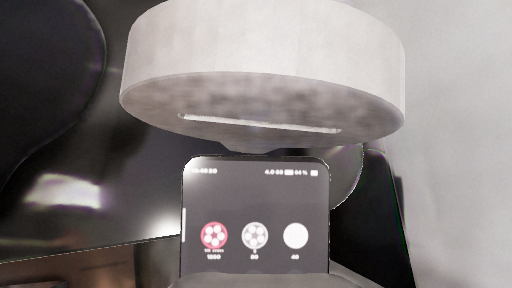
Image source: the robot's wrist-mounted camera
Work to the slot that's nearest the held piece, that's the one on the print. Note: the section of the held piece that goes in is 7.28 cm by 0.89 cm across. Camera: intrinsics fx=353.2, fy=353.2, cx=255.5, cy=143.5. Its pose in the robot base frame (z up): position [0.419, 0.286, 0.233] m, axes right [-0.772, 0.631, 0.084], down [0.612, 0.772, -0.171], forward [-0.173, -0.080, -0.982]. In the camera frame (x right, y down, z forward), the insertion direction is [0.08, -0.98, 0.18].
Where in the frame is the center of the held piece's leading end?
(257, 155)
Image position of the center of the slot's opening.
(260, 124)
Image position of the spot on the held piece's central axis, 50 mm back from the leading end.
(255, 257)
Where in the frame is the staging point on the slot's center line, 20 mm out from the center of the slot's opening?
(256, 167)
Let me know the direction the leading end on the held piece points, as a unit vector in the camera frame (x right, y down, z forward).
[0.02, -1.00, 0.04]
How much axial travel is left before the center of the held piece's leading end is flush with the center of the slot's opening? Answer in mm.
12 mm
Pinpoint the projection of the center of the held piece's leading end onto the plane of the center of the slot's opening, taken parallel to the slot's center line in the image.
(259, 131)
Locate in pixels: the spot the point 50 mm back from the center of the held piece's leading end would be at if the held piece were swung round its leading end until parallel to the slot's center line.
(249, 260)
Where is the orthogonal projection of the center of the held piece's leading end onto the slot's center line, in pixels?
(258, 149)
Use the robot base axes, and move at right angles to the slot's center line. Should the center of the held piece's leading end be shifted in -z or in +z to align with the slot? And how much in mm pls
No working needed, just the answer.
+z, 17 mm
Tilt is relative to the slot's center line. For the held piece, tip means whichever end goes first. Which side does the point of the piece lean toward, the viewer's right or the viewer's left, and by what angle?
The viewer's left, 3.1°
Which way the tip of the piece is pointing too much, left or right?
It points too much to the left.
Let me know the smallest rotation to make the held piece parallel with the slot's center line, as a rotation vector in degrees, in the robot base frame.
[6, -5, -4]
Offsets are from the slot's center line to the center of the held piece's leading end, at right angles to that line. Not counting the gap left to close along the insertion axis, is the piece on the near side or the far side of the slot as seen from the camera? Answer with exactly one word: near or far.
far
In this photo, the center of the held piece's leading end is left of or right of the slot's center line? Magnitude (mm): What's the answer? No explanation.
0 mm
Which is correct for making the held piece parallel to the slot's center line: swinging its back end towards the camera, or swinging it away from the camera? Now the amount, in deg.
Towards, 8.1°
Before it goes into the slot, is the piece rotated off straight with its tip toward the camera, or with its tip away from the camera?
It's rotated with its tip toward the camera.
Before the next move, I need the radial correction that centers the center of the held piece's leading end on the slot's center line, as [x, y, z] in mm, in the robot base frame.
[0.9, -0.8, 16.9]
